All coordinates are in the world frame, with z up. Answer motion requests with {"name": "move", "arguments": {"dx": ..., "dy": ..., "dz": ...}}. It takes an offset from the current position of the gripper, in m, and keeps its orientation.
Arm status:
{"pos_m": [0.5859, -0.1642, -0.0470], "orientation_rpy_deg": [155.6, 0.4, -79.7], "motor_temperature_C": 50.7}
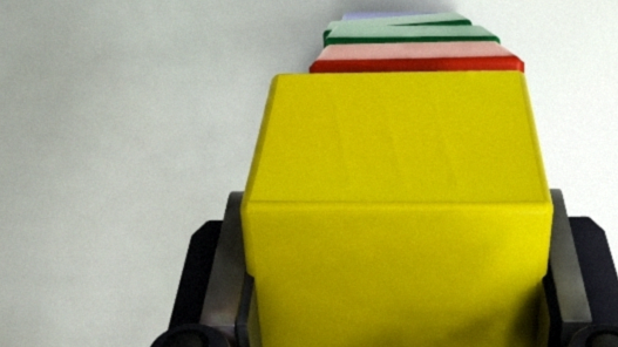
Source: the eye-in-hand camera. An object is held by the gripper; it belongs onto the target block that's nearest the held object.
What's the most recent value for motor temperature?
50.7 C
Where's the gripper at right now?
[0.5859, -0.1642, -0.0470]
